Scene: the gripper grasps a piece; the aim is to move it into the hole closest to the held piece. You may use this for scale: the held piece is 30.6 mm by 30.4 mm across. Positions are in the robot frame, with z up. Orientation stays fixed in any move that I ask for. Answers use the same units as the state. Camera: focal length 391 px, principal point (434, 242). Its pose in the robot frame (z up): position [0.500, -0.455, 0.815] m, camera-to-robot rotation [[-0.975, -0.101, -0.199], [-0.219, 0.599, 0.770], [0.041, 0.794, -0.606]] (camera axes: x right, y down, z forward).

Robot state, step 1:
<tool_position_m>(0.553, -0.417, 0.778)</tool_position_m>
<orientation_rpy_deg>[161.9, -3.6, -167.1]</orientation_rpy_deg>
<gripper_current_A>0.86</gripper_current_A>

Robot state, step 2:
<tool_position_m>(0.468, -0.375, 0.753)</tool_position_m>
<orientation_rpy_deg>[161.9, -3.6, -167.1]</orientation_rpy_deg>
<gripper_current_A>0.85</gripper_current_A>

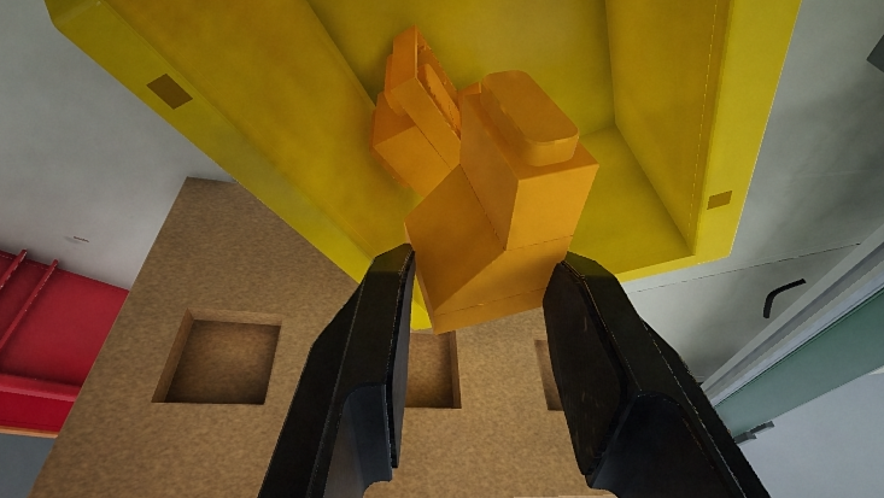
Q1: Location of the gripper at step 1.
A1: (0.553, -0.417, 0.778)
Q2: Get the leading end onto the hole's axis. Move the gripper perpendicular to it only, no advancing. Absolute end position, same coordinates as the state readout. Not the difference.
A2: (0.471, -0.375, 0.752)
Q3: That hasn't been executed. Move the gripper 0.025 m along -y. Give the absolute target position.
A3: (0.468, -0.400, 0.753)
